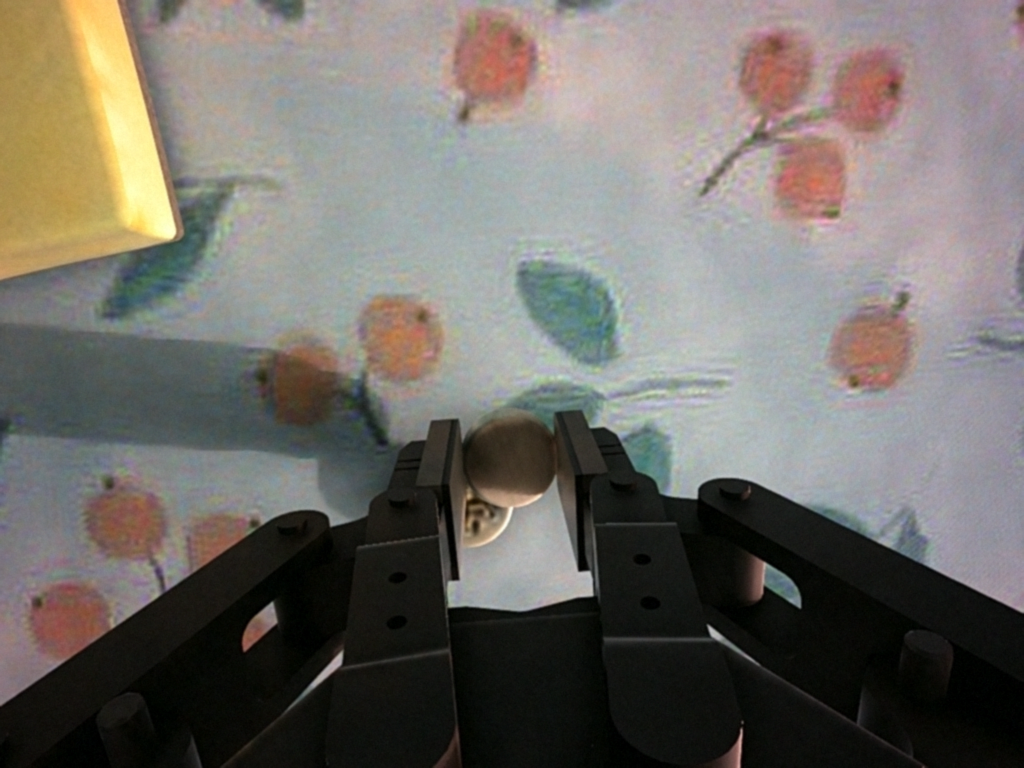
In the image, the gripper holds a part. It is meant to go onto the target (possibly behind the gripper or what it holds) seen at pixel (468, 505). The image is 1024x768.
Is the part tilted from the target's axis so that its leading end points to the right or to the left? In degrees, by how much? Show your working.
Leading end at (509, 451)
10 mm back along its center line: (509, 462)
If it were straight, that would be at (512, 460)
The difference has a component of 2.9 px to the left
At about 4.06 px/mm, that's 2.9 / 4.06 = 0.7 mm
Its tail end leans asin(0.7 / 10) = 4° that way, so its leading end points to the right
Final answer: Right, 4°

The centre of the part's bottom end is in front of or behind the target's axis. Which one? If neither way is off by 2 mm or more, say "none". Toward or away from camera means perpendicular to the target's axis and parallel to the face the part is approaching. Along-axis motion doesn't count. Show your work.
Leading end at (509, 451), target at (468, 505)
Gap along the axis ≈ 2.7 mm
Pushed straight on, it lands at (508, 449)
Its miss has a component of 47.9 px toward the viewer
Scale that way ≈ 3.65 px/mm
Offset = 47.9 / 3.65 = 13.1 mm
Final answer: In front
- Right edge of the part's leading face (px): (554, 443)
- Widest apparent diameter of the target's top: 90 px
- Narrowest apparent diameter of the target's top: 85 px
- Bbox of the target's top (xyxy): [423, 462, 512, 548]
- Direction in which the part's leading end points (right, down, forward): [-0.02, -0.17, 0.98]
